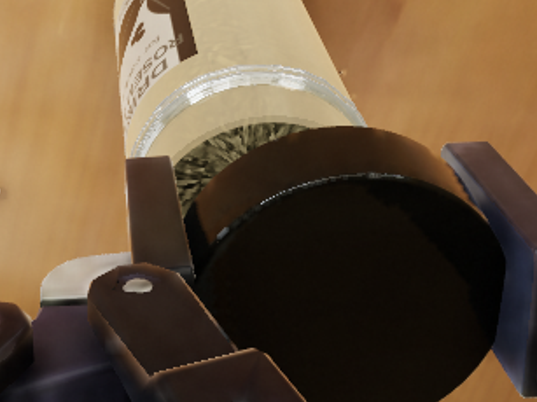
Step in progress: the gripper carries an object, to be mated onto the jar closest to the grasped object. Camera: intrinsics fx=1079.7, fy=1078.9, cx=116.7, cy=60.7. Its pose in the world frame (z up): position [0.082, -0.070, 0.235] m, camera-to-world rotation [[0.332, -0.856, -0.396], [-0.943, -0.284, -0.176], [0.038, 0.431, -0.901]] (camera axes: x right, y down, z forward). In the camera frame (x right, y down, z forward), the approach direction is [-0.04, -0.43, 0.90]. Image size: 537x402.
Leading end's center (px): (325, 259)
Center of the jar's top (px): (264, 222)
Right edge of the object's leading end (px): (476, 213)
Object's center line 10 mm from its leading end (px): (342, 304)
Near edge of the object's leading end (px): (286, 133)
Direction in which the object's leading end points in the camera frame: [-0.06, -0.44, 0.89]

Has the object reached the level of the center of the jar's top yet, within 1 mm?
No
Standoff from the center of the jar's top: 18 mm
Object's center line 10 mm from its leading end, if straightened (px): (340, 303)
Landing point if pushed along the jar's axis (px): (301, 191)

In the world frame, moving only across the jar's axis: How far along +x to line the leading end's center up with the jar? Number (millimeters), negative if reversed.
-7

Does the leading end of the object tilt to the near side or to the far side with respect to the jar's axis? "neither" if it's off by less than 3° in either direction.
neither

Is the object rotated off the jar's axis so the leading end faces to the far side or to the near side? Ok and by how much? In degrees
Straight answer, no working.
Near side, 1°

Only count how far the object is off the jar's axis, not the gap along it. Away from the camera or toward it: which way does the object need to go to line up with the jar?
away

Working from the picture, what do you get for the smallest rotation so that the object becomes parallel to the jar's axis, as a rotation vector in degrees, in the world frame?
[-1, 0, 0]

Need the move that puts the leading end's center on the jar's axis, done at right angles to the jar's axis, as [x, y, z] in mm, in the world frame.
[-7.4, 3.3, 0.0]

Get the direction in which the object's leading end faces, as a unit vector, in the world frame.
[0.01, 0.02, -1.00]
